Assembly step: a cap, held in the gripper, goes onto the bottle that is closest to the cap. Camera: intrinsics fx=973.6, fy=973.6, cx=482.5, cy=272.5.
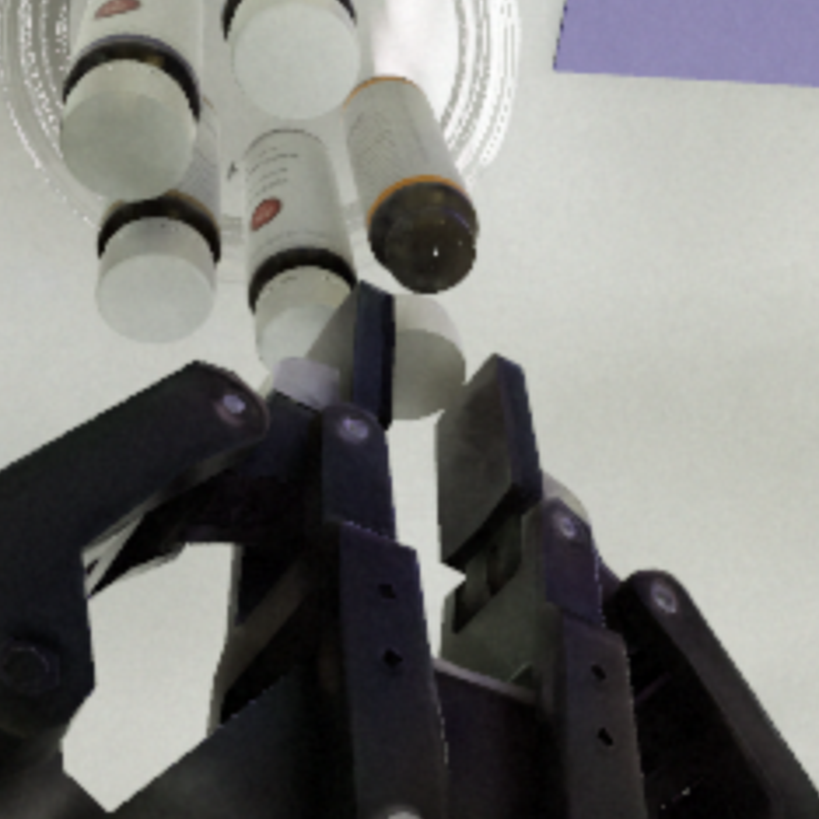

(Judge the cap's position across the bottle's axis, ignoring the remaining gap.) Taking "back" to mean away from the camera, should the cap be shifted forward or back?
forward

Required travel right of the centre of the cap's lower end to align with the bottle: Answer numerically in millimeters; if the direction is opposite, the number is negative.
10.2

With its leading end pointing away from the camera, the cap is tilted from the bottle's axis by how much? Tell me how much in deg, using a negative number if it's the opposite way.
5

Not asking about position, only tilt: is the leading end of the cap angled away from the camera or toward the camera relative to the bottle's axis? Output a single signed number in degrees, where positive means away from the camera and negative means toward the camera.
5

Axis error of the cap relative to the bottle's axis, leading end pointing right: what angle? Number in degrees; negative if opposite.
1
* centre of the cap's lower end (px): x=402, y=337
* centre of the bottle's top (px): x=432, y=258
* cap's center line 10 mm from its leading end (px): x=408, y=366
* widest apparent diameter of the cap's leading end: 105 px
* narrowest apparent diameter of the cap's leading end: 86 px
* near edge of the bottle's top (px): x=423, y=222
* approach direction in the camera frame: [-0.22, -0.56, 0.80]
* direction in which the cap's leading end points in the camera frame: [-0.19, -0.50, 0.85]
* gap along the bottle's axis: 14.2 mm
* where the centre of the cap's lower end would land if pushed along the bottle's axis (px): x=392, y=295
